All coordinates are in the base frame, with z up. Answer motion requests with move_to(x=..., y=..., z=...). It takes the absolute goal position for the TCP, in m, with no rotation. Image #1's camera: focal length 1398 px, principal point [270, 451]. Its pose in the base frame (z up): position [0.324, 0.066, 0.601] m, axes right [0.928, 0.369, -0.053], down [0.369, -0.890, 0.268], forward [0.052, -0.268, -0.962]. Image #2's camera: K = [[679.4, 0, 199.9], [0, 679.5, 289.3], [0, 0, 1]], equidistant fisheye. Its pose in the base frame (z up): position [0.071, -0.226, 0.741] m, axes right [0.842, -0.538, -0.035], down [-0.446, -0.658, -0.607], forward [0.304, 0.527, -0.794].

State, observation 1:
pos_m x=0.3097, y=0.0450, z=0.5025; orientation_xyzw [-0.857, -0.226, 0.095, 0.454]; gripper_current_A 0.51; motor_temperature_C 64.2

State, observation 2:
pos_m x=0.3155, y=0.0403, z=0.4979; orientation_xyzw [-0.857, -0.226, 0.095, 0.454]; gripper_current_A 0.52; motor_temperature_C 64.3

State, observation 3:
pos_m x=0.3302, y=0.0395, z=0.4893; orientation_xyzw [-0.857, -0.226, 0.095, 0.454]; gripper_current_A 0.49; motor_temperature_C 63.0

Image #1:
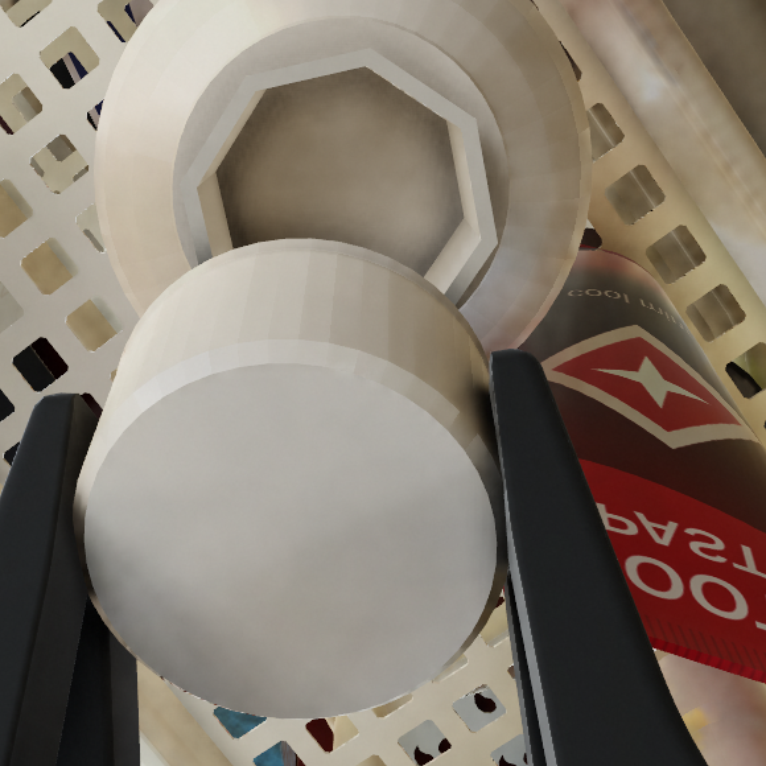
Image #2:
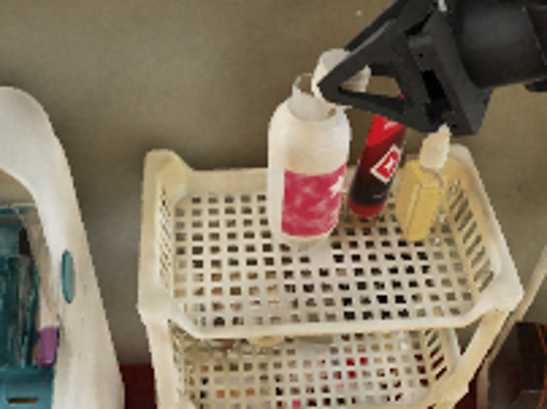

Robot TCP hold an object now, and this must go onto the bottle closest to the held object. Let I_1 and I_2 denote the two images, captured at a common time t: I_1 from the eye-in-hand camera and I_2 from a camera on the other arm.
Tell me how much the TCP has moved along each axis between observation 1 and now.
x=0.0205, y=-0.0055, z=-0.0132

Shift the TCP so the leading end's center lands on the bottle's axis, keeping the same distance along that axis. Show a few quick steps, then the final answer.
Now at x=0.3302, y=0.0395, z=0.4893
Move by x=-0.0040, y=0.0177, z=0.0000
x: 0.3302 - 0.0040 = 0.3262
y: 0.0395 + 0.0177 = 0.0572
z: 0.4893 + 0.0000 = 0.4893
Answer: move_to(x=0.3262, y=0.0572, z=0.4893)

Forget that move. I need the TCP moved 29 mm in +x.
move_to(x=0.3592, y=0.0395, z=0.4893)
